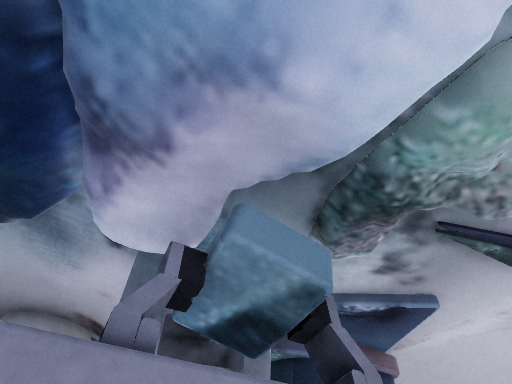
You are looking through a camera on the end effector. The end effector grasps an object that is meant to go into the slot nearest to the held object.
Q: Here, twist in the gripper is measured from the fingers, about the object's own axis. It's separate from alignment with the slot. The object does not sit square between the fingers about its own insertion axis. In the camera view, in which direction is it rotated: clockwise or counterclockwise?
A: Clockwise
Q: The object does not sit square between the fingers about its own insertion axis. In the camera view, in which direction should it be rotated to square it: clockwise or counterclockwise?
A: Counterclockwise
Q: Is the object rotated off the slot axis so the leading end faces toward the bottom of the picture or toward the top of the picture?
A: Down
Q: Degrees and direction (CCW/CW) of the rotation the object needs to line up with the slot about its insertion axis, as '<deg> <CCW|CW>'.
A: 13 CCW
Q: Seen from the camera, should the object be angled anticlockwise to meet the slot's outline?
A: Yes
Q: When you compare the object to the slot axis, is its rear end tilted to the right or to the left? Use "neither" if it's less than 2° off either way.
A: Right
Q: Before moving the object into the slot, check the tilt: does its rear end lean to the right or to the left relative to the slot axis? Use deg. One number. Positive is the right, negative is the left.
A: 7
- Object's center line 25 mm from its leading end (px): (241, 294)
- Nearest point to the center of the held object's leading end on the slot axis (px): (220, 321)
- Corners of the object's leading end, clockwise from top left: (186, 285), (262, 323), (254, 362), (169, 321)
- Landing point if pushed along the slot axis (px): (203, 341)
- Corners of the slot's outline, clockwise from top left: (166, 312), (246, 327), (243, 371), (155, 356)
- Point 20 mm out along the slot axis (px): (213, 329)
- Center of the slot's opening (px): (204, 341)
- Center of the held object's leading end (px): (219, 322)
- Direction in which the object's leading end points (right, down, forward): [-0.45, 0.71, 0.54]
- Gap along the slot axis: 32.4 mm
